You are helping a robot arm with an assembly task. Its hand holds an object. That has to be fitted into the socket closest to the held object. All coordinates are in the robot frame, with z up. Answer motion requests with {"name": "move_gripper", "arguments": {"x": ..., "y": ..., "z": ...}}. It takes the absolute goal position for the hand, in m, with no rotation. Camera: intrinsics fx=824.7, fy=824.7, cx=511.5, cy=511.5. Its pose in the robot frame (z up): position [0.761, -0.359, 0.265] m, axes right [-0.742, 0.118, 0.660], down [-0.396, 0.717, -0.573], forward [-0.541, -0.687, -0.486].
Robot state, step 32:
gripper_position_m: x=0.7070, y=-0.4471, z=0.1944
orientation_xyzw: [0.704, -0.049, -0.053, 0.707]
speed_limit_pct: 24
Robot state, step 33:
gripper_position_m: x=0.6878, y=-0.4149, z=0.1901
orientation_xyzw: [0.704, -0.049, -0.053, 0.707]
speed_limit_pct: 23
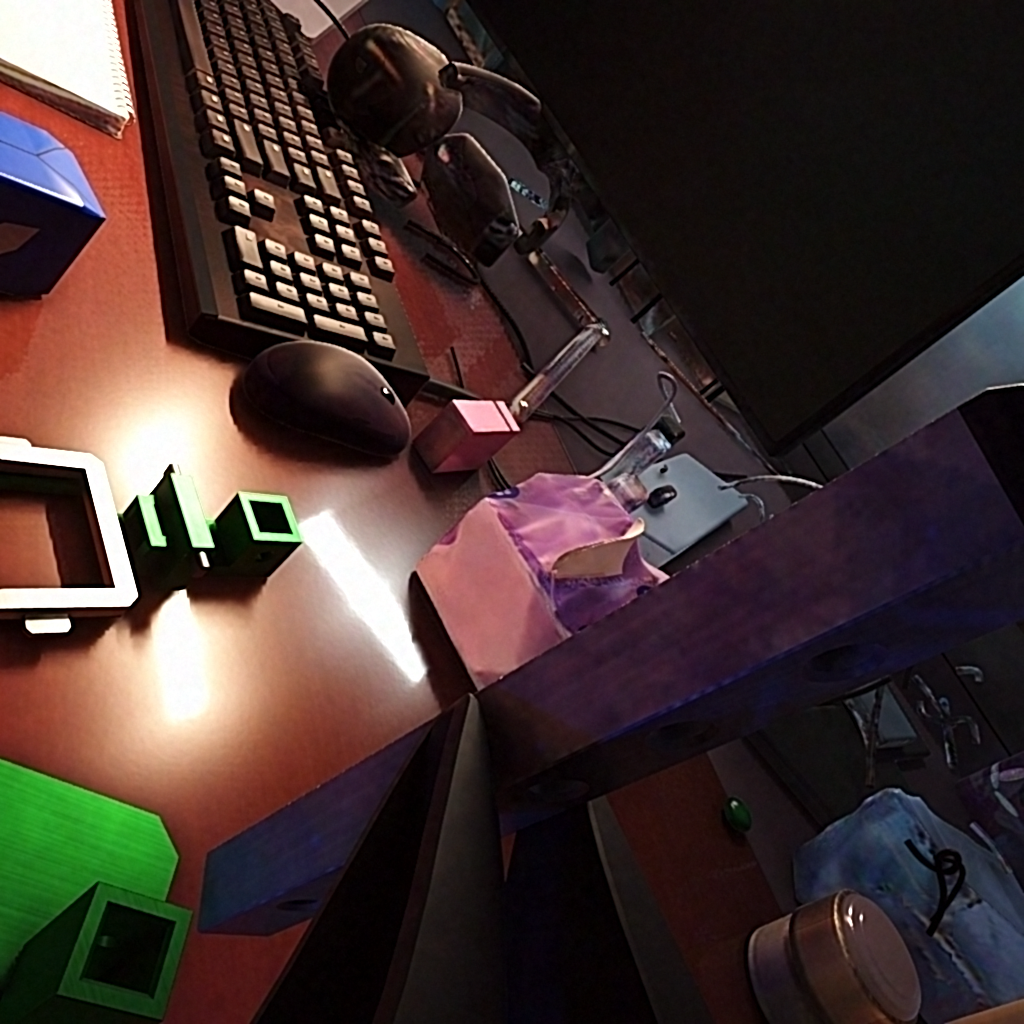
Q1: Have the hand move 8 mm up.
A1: {"name": "move_gripper", "arguments": {"x": 0.6878, "y": -0.4149, "z": 0.1981}}
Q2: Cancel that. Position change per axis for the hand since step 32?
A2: x=-0.0192, y=0.0322, z=-0.0043
